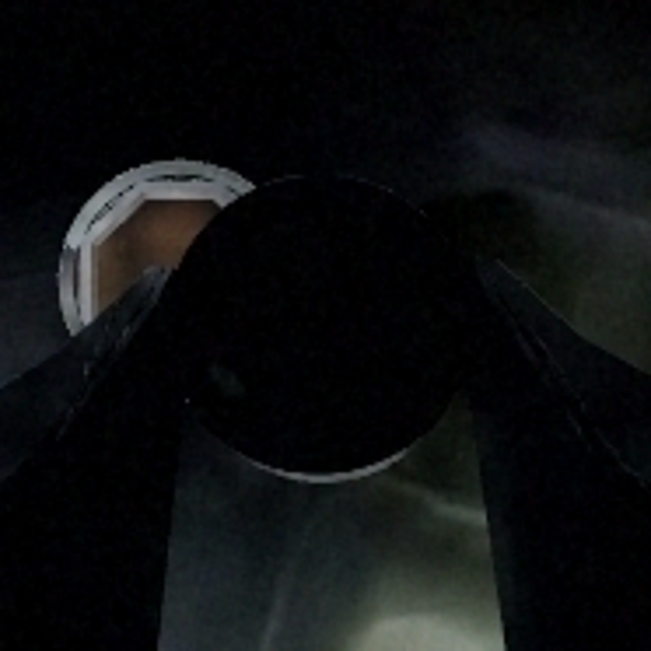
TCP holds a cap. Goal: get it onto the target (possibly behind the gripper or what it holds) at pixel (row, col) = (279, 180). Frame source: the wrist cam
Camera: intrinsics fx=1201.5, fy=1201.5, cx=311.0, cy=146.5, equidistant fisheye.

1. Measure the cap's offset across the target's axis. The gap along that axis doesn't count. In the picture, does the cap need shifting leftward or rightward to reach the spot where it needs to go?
It needs shifting leftward.
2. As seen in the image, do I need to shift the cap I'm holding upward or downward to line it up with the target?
upward
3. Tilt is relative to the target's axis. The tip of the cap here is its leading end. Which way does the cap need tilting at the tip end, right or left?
Left
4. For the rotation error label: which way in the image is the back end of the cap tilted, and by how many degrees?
Left, 9°
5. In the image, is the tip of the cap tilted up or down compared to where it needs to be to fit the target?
down
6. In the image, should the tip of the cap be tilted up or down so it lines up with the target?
up
